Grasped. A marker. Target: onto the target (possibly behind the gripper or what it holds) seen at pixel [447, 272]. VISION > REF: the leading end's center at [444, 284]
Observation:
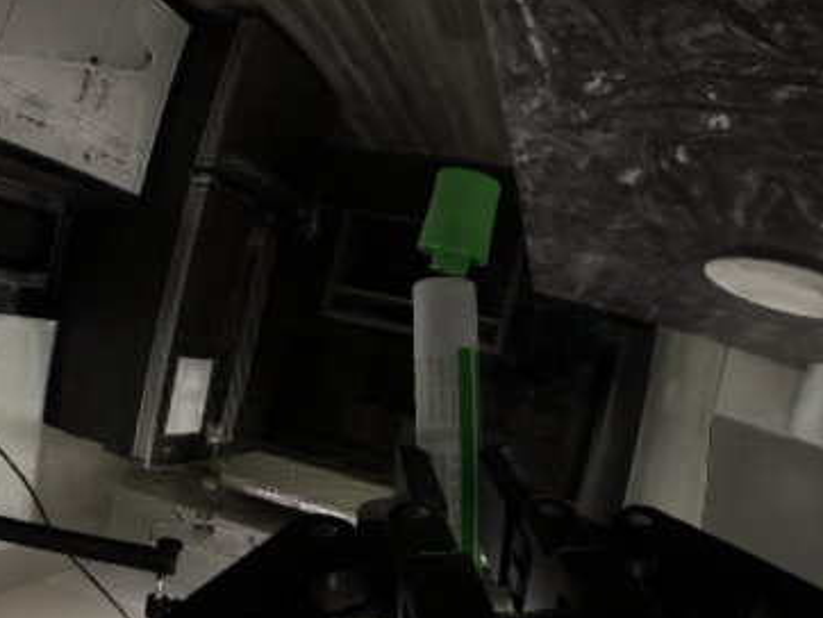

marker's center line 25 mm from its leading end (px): [447, 374]
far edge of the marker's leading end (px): [443, 292]
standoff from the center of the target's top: 2 mm
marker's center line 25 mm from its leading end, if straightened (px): [422, 373]
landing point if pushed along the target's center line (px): [446, 276]
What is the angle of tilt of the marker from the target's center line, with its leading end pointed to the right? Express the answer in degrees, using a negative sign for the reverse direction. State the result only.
-15
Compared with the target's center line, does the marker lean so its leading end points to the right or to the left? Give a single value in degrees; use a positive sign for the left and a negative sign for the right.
15
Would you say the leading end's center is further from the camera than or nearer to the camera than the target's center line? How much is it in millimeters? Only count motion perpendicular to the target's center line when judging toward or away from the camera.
Unclear from this view: probably between 3 mm nearer and 13 mm further. I'd look again from closer, or from another side.
